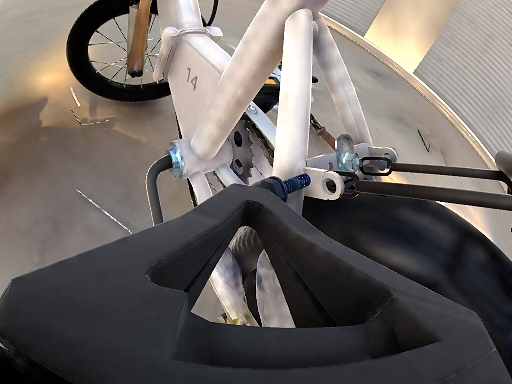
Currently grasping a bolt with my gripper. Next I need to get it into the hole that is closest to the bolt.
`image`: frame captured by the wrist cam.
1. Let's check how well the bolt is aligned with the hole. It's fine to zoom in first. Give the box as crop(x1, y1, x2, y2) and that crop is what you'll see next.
crop(260, 140, 360, 240)
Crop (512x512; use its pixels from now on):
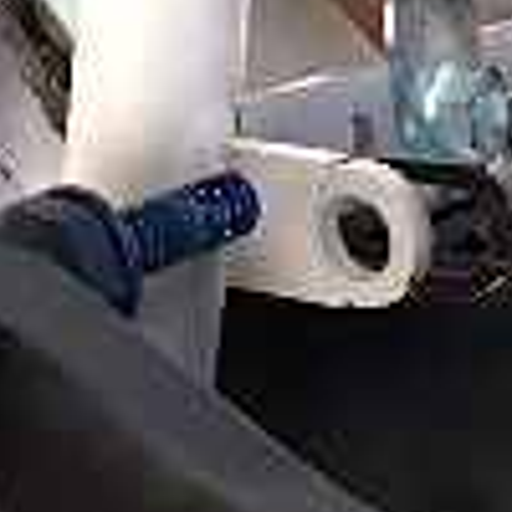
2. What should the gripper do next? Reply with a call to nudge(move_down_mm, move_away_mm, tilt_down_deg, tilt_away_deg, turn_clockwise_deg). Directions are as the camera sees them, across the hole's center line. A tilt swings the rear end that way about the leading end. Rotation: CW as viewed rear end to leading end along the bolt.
nudge(6.6, -6.2, 0, -1, 0)
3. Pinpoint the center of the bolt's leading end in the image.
[233, 203]
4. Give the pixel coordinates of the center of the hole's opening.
[354, 238]
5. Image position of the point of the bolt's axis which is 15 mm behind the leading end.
[105, 253]
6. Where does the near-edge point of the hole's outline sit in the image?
[387, 225]
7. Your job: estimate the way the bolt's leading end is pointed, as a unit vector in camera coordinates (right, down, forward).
[0.77, -0.28, 0.57]
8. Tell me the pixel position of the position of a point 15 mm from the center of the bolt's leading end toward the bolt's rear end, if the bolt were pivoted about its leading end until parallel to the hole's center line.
[106, 251]
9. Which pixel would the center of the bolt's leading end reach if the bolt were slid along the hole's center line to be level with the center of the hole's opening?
[272, 188]
